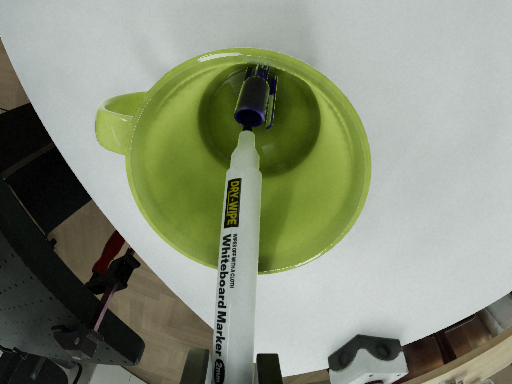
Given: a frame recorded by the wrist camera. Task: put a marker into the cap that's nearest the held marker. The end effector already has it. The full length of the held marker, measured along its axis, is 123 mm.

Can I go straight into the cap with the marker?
No. Swing the marker's back end 6° to the left, pivoting on its leading end. Then push it straight in.
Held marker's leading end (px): [248, 123]
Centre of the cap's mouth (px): [248, 118]
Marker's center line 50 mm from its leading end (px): [240, 222]
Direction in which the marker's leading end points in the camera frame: [0.04, -0.91, 0.42]
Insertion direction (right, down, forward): [0.15, -0.90, 0.42]
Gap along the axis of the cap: 4.4 mm
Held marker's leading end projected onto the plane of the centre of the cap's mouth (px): [249, 116]
